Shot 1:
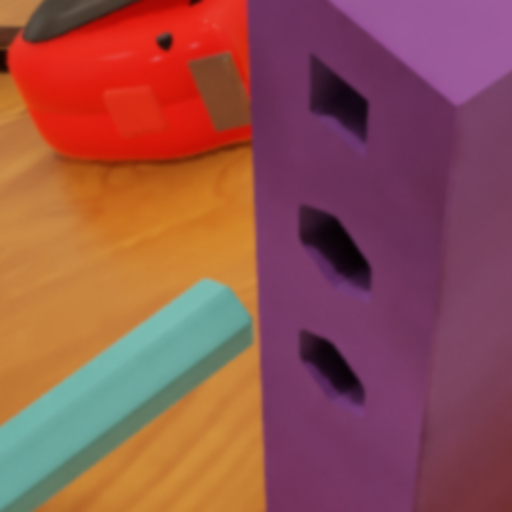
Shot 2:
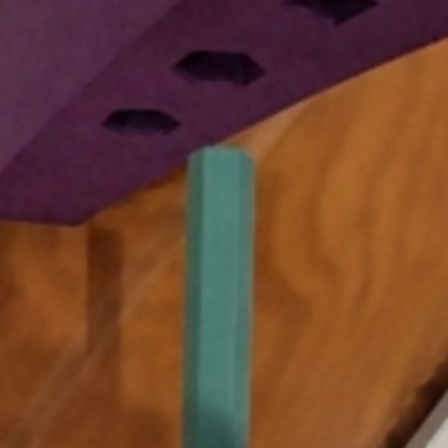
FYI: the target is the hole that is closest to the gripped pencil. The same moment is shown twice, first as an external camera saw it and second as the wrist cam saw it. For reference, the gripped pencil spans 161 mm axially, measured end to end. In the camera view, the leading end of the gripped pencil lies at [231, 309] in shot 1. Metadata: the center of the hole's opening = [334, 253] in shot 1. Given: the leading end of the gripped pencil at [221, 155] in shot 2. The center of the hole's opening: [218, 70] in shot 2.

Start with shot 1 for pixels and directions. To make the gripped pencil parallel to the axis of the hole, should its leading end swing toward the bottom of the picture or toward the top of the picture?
down
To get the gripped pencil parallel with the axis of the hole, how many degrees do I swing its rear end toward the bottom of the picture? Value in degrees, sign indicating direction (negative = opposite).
-2
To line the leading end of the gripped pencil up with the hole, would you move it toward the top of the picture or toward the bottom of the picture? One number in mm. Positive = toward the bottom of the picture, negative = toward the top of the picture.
1
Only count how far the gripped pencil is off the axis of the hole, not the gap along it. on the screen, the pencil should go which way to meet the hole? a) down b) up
a
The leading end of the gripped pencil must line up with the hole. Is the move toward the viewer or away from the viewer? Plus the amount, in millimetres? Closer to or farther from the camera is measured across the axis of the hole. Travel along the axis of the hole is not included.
2 mm away
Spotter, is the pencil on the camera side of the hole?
Yes
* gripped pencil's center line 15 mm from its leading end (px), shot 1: [124, 389]
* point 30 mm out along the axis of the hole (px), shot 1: [123, 400]
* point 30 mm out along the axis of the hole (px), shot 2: [211, 263]
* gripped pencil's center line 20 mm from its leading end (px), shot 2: [218, 294]
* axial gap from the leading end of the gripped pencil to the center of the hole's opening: 15 mm
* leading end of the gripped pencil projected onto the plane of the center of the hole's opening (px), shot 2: [224, 63]
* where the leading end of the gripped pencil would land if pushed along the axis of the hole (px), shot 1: [332, 239]
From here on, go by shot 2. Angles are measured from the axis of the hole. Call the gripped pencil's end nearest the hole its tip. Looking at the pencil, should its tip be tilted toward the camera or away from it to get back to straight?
away
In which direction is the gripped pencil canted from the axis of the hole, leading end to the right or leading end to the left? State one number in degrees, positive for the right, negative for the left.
-1
